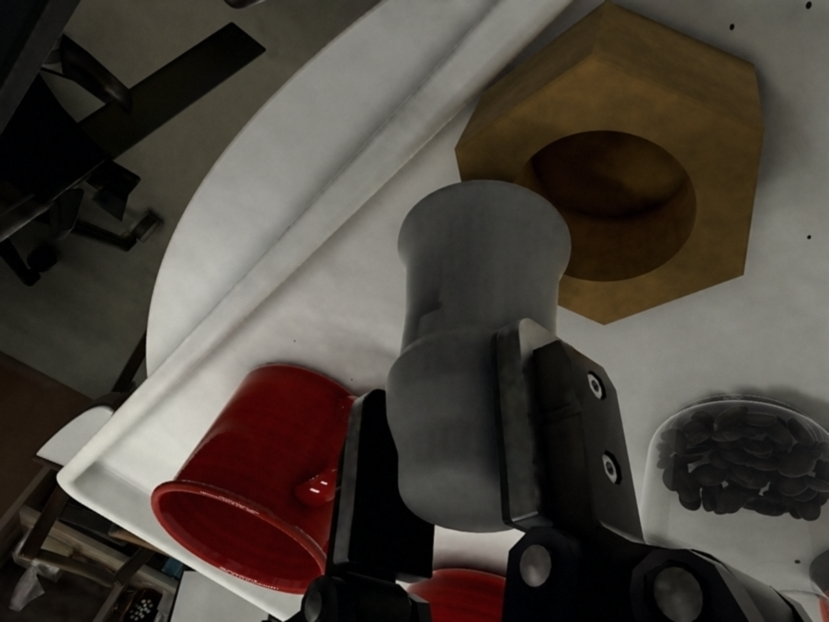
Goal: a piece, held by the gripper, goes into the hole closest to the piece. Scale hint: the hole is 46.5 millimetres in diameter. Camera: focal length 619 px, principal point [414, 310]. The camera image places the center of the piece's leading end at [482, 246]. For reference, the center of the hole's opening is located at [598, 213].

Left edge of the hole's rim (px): [511, 191]
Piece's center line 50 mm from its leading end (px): [475, 413]
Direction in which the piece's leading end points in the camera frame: [0.10, -0.76, 0.64]

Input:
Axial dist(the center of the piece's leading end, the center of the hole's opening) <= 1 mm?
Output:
No
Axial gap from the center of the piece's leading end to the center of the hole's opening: 14.7 mm
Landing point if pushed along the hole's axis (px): [495, 214]

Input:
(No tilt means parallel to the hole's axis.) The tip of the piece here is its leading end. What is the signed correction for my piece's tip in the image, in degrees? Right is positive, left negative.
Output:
12°

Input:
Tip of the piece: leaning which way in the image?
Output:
Left

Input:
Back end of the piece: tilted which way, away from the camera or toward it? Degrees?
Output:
Away from the camera, 4°

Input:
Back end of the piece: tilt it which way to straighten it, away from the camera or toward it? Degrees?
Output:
Toward the camera, 4°

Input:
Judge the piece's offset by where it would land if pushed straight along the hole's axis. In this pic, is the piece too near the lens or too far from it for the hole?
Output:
Too far

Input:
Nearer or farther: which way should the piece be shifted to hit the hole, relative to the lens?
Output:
Nearer
